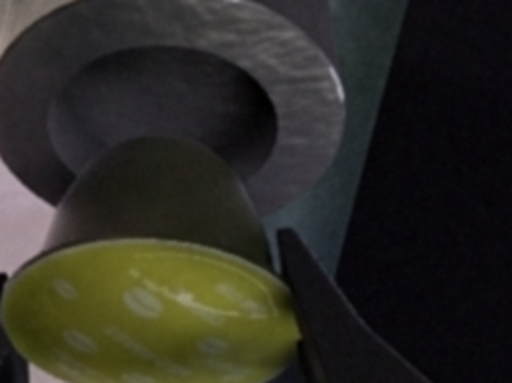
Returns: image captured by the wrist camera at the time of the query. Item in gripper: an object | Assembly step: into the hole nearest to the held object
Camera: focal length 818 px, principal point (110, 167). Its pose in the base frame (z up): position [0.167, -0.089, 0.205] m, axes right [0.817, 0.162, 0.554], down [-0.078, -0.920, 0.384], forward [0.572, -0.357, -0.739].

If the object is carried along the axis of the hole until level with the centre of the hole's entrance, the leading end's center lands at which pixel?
(160, 161)
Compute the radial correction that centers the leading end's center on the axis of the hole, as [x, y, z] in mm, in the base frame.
[-3.4, 7.6, 2.6]
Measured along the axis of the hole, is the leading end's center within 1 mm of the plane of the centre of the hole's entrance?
No
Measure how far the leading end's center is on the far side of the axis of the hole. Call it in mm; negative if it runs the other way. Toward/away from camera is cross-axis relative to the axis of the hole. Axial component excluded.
8.7
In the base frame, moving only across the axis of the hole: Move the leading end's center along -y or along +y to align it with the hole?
+y
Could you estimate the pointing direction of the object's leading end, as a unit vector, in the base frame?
[0.51, 0.46, -0.73]
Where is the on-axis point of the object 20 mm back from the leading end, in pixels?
(154, 261)
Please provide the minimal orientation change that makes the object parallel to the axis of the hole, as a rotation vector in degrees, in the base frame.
[0, 1, 1]
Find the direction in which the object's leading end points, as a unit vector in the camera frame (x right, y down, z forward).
[0.08, -0.74, 0.66]
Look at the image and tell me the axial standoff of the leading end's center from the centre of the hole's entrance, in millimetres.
5.1
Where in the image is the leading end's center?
(159, 180)
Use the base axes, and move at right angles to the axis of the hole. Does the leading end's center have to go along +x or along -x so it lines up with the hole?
-x
